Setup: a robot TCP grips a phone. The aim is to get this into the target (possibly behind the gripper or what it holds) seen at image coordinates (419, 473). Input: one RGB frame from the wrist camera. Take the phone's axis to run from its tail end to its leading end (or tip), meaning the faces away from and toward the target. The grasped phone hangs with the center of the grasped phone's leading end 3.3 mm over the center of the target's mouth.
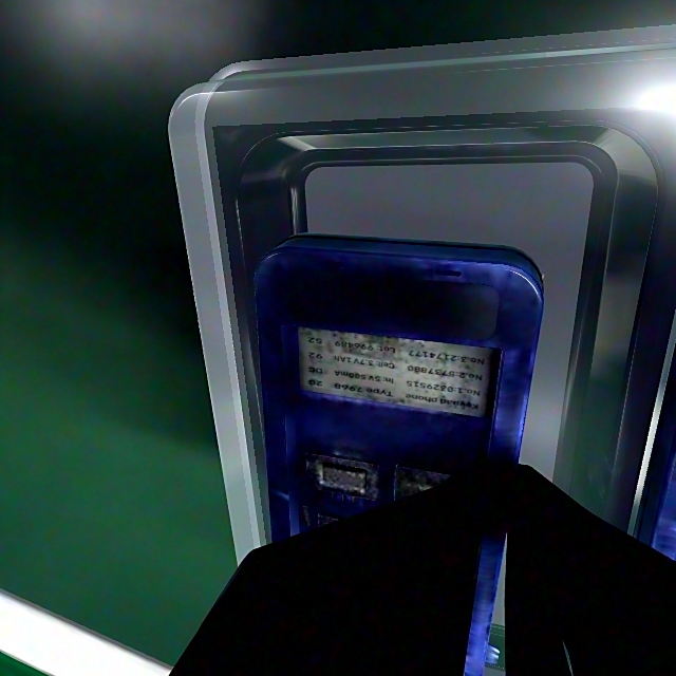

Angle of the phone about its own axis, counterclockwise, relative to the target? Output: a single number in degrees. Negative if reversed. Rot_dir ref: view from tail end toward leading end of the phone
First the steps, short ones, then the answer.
Across its leading end, its midline runs from [288, 474] to [516, 517]
Matched to the target, that would run from [288, 478] to [516, 513]
So it's rolled about 3° clockwise
Answer: -3
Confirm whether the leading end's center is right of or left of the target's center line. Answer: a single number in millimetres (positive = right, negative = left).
-4.0
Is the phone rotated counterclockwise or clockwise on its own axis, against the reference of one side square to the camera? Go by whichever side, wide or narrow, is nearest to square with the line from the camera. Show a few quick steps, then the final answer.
Across its leading end, its midline runs from [288, 474] to [516, 517]
Square to the camera, that would run from [288, 459] to [511, 533]
So it's rolled about 10° counterclockwise
Answer: counterclockwise
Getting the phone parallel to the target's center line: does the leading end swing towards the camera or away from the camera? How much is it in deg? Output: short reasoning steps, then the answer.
Leading end at [395, 495]
10 mm back along its center line: [387, 522]
If it were straight, that would be at [387, 522]
The difference has a component of 0.3 px towards the camera
At about 3.25 px/mm, that's 0.3 / 3.25 = 0.1 mm
Its tail end leans asin(0.1 / 10) = 1° that way, so its leading end points away from the camera
Answer: towards, 1 degree
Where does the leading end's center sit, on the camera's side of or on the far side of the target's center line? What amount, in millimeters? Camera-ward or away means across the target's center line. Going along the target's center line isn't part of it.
far side, 6.1 mm
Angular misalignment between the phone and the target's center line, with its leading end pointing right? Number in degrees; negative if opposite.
-1
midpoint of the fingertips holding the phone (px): [498, 488]
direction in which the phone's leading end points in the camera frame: [0.28, -0.38, 0.88]
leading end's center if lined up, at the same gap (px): [416, 481]
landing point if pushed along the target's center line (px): [398, 486]
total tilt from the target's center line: 1 degree
